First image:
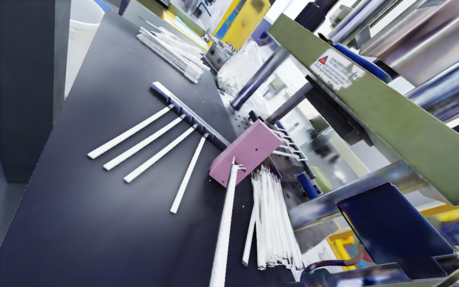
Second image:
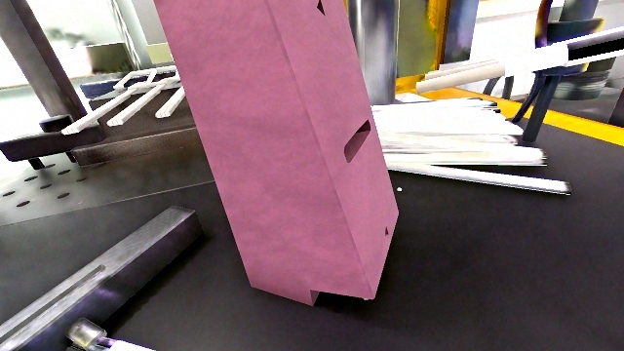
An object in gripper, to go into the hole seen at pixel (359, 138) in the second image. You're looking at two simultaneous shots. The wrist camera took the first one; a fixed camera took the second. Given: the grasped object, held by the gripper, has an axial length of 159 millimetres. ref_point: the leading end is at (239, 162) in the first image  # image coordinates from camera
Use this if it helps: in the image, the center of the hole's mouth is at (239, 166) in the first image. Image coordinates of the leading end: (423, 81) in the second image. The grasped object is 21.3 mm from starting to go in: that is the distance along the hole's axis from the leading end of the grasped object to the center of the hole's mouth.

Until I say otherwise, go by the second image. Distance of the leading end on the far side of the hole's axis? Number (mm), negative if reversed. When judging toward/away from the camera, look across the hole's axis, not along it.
-13

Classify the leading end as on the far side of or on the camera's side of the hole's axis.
Camera's side

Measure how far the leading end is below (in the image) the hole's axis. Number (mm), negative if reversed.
-10

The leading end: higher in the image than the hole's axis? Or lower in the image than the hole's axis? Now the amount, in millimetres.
Higher, 10 mm

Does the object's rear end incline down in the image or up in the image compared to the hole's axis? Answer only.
Down

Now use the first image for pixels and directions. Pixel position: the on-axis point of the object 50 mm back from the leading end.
(237, 187)

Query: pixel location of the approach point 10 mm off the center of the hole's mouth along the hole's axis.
(238, 169)

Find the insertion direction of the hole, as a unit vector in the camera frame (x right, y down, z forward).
[0.08, -0.34, 0.94]

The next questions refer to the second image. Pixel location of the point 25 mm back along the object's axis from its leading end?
(588, 42)

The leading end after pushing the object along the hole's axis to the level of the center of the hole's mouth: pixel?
(334, 105)

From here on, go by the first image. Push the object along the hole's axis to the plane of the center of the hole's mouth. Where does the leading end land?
(240, 156)
